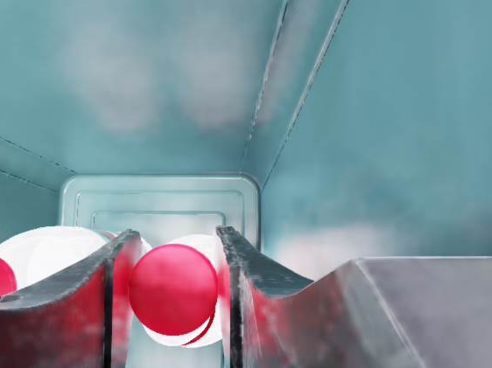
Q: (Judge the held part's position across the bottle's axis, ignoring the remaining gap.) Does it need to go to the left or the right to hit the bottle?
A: left

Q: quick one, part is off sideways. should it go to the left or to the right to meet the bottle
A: to the left

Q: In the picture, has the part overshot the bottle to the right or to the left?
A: It has overshot to the right.

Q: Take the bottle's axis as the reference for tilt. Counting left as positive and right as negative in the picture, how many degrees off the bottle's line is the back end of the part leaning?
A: -5.0°

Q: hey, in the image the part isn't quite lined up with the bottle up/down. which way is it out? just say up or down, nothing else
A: up

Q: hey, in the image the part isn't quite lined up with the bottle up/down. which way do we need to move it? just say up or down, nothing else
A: down

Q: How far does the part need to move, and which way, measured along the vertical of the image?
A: 11 mm toward the bottom
